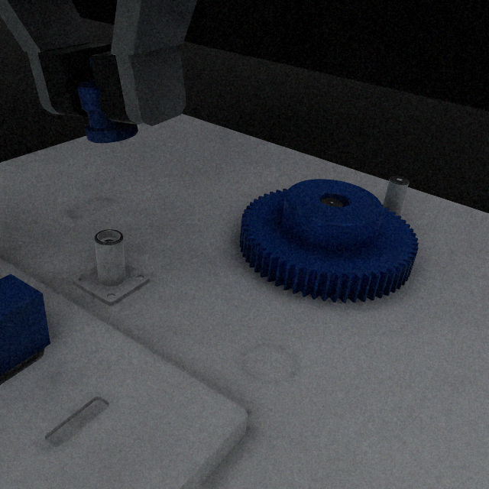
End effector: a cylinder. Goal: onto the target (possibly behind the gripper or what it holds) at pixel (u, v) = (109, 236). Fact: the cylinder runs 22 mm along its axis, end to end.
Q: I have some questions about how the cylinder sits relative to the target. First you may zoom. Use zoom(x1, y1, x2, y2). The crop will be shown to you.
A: zoom(10, 100, 190, 280)
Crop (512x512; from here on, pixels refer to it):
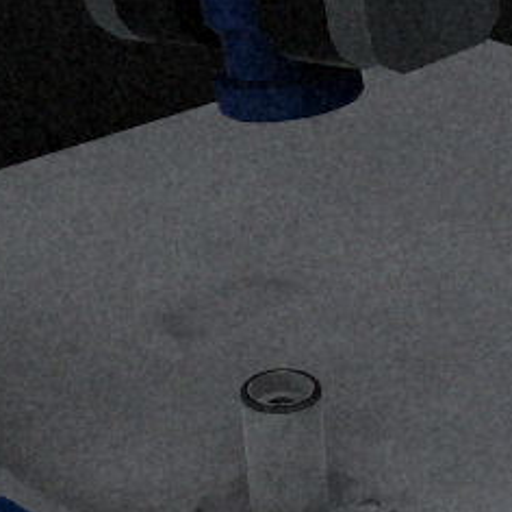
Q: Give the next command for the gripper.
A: Swing the cylinder's upper end 9 degrees right and 6 degrees towards the camera, pivoting on its bottom. Shift the cylinder 2.9 mm left and 10.4 mm towards the camera. Then slide it straight on.
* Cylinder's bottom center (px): [293, 102]
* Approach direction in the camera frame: [-0.08, 0.84, 0.53]
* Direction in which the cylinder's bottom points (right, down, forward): [0.09, 0.87, 0.48]
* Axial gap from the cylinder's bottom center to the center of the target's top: 27.2 mm
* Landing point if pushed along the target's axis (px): [305, 337]
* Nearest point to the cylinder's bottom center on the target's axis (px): [265, 142]
